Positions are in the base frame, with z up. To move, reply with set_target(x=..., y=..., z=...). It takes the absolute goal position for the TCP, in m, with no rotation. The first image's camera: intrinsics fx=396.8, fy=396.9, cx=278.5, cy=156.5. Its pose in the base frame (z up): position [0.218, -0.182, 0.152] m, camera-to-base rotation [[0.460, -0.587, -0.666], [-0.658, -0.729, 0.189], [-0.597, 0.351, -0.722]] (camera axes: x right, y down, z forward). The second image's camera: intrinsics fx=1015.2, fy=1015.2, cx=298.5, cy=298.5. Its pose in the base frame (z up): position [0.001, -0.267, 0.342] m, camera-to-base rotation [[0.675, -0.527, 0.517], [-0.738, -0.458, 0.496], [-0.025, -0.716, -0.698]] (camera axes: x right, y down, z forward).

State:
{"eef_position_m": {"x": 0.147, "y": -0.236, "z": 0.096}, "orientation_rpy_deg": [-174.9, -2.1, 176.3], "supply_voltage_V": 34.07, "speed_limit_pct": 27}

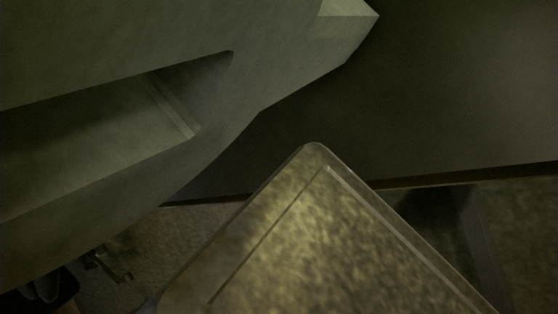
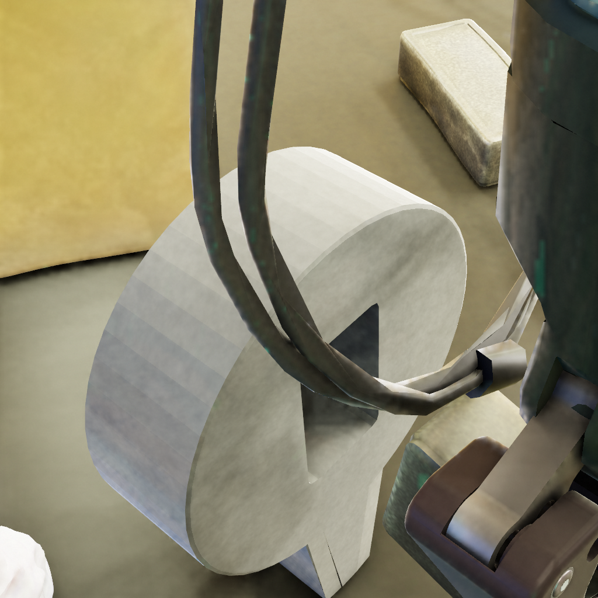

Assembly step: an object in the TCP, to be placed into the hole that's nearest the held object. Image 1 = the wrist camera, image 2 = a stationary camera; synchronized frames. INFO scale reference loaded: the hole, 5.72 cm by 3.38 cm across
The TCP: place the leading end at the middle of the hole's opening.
set_target(x=0.145, y=-0.207, z=0.099)
